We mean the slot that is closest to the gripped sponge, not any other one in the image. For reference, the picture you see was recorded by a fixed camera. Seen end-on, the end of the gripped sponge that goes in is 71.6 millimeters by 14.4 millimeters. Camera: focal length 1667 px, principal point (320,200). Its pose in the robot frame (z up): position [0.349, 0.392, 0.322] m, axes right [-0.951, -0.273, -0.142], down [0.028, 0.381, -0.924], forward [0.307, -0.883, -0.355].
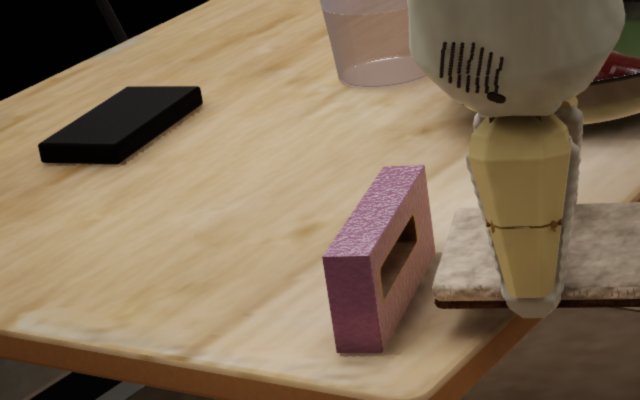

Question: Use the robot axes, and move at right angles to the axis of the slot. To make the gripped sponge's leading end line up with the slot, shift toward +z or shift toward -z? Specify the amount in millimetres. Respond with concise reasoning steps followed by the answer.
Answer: Move toward the bottom of the picture ≈ -1.5 mm, along [0.00, 0.41, -0.91]
Move further from the camera ≈ 2.0 mm, along [0.00, -0.91, -0.41]
z: -1.5 × -0.91 + 2.0 × -0.41 = 0.5 mm
=> +z, 0.5 mm
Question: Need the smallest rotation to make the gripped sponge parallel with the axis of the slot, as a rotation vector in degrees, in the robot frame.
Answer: [0, 0, -1]
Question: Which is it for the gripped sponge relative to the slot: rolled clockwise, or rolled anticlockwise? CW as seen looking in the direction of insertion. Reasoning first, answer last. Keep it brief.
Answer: Across its leading end, its midline runs from (441,246) to (445,267)
Matched to the slot, that would run from (441,244) to (444,268)
So it's rolled about 12° anticlockwise
=> Anticlockwise
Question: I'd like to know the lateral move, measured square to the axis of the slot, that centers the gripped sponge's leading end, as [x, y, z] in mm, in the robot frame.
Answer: [0.0, -2.4, 0.6]
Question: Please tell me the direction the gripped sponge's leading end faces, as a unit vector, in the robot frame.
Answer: [1.00, 0.01, 0.00]
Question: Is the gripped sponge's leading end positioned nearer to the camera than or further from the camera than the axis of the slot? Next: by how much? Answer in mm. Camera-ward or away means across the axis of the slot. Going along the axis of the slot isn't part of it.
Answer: Nearer, 2.0 mm
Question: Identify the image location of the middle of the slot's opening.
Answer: (399,254)
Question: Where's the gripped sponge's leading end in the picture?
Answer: (443,256)
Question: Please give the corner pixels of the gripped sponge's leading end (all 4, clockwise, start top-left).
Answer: (452,208), (456,229), (433,308), (429,286)
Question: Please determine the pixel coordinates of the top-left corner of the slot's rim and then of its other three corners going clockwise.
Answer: (413,212), (417,241), (383,300), (379,269)
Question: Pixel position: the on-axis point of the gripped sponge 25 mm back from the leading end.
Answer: (492,255)
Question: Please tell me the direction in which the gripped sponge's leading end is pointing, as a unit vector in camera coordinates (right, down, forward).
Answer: [-0.95, 0.03, 0.30]
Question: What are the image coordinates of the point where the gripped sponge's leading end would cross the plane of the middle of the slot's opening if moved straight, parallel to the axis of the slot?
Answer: (398,257)
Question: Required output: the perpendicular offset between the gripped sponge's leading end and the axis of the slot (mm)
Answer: 2.5 mm
